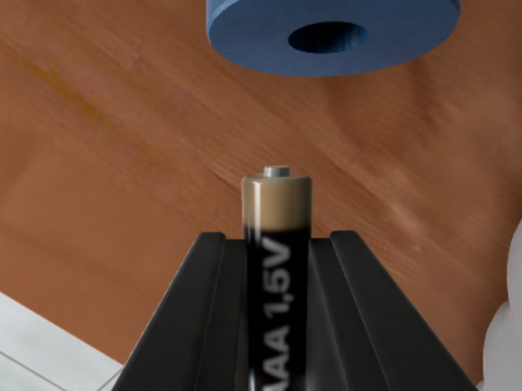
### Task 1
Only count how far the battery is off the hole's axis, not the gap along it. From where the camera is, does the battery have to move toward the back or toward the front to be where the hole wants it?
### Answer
back
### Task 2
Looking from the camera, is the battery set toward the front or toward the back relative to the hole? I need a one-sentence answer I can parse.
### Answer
It is set toward the front.
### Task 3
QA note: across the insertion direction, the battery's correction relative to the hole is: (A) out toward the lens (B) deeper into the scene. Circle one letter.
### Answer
B
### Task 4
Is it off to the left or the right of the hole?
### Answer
left
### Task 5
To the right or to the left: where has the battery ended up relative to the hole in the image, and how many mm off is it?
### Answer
To the left, 7.0 mm
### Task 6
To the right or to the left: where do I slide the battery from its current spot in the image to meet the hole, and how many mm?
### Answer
To the right, 7.0 mm
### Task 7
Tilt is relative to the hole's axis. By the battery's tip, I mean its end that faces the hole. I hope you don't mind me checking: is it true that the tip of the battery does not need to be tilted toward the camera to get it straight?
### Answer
Yes
